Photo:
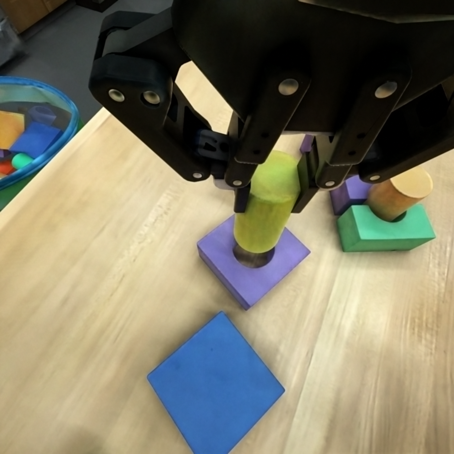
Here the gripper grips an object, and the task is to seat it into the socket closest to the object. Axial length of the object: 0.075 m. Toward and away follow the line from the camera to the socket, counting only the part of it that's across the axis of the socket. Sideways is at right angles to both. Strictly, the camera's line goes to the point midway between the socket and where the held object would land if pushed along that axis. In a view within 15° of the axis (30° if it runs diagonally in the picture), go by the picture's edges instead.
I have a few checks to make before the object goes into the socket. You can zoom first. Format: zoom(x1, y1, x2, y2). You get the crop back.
zoom(170, 150, 330, 310)
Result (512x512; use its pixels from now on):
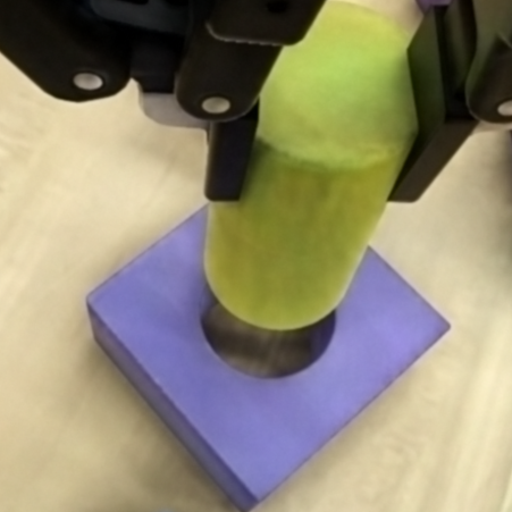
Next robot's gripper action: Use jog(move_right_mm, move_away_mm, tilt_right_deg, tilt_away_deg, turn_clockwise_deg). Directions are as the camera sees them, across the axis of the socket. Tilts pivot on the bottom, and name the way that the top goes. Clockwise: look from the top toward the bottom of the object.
jog(2.1, -4.1, 2, -3, 0)
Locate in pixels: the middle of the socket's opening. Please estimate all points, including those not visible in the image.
(267, 311)
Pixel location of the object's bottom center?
(277, 262)
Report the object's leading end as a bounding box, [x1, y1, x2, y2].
[204, 199, 349, 330]
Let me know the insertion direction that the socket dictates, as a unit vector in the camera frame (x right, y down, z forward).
[-0.03, 0.41, 0.91]
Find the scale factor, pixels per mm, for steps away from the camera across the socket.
3.2
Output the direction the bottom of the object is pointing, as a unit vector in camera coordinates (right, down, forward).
[-0.02, 0.46, 0.89]
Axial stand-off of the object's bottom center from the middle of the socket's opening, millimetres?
25 mm
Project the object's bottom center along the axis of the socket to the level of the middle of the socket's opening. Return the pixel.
(265, 296)
